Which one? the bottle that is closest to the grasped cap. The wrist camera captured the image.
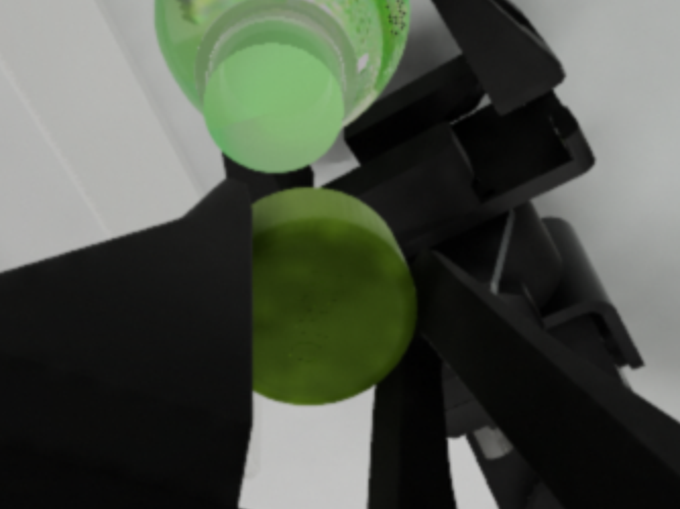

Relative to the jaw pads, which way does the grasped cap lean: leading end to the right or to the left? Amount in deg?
1° left
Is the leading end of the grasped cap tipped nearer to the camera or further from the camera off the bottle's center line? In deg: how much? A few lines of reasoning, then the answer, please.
If it were straight, the grasped cap would be seen about 38° from end-on
It's seen about 26° from end-on
Its rear end leans 38 - 26 = 12° nearer to the camera, so its leading end points further from the camera
So: 12° further
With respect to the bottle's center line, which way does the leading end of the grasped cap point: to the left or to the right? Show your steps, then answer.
Leading end at (306, 279)
10 mm back along its center line: (312, 309)
If it were straight, that would be at (305, 321)
The difference has a component of 5.8 px to the right
At about 6.91 px/mm, that's 5.8 / 6.91 = 0.8 mm
Its rear end leans asin(0.8 / 10) = 5° that way, so its leading end points to the left
So: left
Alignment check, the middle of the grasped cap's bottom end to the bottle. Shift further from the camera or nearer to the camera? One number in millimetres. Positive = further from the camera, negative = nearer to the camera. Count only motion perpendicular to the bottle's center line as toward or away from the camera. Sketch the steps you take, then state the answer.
Leading end at (306, 279), bottle at (273, 111)
Gap along the axis ≈ 32.9 mm
Pushed straight on, it lands at (308, 174)
Its miss has a component of 60.2 px further from the camera
Scale that way ≈ 4.77 px/mm
Offset = 60.2 / 4.77 = 12.6 mm
So: -12.6
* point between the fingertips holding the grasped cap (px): (318, 249)
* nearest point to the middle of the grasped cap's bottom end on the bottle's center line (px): (262, 208)
